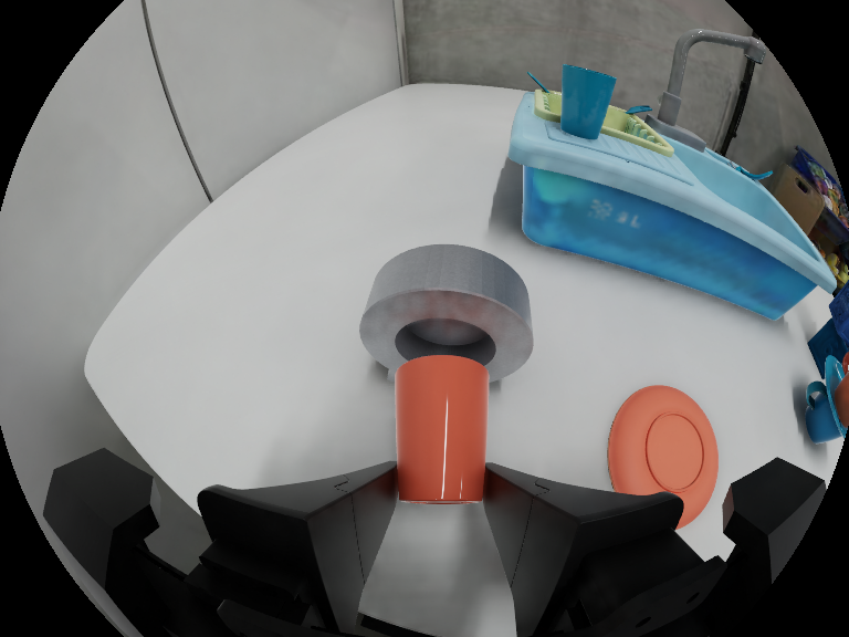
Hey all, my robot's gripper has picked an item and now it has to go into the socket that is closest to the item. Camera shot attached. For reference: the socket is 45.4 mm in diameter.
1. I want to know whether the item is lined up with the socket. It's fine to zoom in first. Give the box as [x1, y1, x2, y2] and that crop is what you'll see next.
[280, 250, 580, 550]
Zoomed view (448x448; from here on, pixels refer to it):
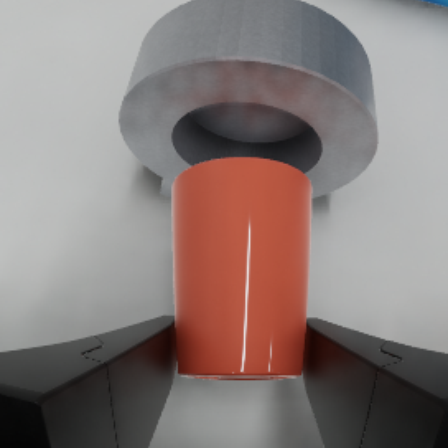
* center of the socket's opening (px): (246, 148)
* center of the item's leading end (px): (241, 191)
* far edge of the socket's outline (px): (242, 183)
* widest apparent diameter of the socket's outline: 151 px
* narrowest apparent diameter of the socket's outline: 81 px
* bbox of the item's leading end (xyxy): [172, 156, 311, 218]
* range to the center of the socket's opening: 13.5 cm
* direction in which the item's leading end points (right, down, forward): [0.03, -0.79, 0.61]
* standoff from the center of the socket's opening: 12.6 mm
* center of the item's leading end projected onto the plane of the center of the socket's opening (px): (246, 155)
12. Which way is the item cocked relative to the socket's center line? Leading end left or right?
left
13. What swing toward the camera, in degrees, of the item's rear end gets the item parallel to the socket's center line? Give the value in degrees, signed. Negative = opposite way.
0
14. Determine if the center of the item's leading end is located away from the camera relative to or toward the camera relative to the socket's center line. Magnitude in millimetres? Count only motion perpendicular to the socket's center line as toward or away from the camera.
3.8 mm away
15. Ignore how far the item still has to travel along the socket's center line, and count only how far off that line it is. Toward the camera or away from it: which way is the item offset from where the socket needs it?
Away
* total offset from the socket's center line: 3.8 mm
